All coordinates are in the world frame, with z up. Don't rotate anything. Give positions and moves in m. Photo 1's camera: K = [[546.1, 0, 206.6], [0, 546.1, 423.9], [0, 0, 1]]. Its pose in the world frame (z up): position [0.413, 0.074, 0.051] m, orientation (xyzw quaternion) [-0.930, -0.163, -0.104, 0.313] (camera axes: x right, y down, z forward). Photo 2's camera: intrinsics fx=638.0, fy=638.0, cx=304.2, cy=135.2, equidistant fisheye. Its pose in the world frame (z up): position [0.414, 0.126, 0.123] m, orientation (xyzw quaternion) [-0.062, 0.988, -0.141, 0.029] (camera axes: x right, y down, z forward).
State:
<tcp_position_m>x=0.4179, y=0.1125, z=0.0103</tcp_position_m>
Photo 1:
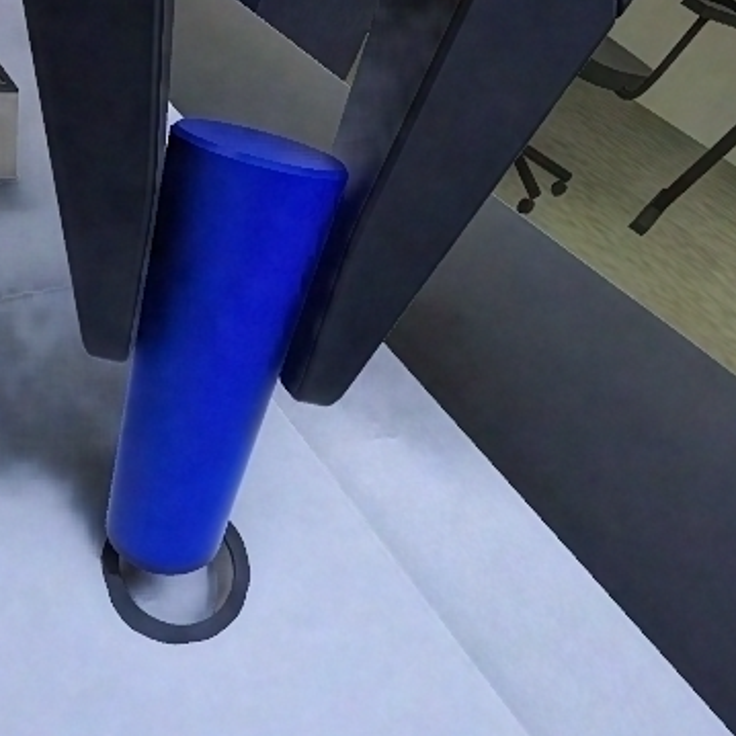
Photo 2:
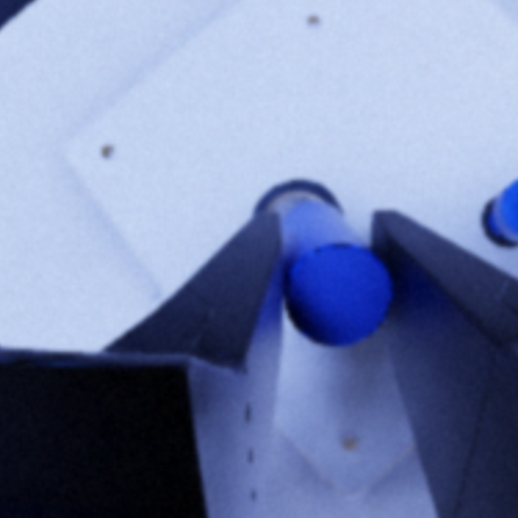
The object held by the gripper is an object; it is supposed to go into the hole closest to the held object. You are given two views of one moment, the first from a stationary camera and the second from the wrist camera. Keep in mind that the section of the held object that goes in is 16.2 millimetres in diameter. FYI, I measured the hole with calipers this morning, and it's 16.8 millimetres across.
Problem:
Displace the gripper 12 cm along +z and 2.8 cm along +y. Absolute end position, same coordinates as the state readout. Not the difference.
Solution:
x=0.4179, y=0.1405, z=0.1303
